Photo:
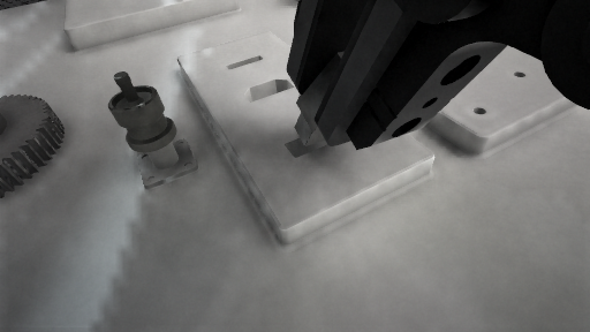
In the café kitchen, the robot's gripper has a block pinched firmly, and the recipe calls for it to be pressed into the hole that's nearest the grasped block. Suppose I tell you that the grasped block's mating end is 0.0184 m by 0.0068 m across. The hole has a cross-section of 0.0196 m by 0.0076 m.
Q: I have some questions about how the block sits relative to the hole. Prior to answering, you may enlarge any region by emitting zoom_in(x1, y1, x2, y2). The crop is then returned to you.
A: zoom_in(250, 70, 420, 240)
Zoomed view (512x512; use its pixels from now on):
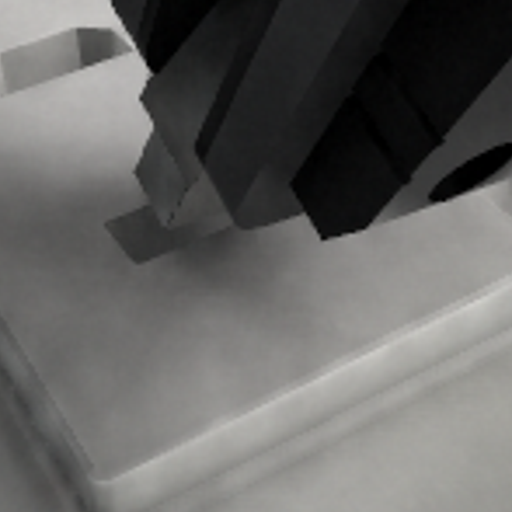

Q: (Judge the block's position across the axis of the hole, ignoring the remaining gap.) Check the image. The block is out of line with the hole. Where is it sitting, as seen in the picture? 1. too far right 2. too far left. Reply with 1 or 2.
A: 1

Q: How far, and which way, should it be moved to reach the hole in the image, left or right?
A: 3.0 mm left

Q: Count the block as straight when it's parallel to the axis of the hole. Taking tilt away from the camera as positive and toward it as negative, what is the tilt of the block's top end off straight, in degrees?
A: -17°

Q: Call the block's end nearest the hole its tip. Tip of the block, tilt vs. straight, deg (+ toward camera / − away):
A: -17°

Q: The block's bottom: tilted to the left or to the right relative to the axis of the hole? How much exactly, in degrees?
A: left, 20°

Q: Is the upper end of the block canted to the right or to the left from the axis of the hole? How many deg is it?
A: right, 20°

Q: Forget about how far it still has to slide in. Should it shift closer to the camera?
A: No
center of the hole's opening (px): (202, 208)
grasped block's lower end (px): (230, 177)
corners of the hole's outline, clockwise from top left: (102, 222), (261, 158), (301, 194), (136, 264)
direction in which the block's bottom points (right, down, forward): [-0.25, 0.46, 0.85]
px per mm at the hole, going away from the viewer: 6.2
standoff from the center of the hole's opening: 5.9 mm
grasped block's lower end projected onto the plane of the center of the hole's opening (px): (231, 223)
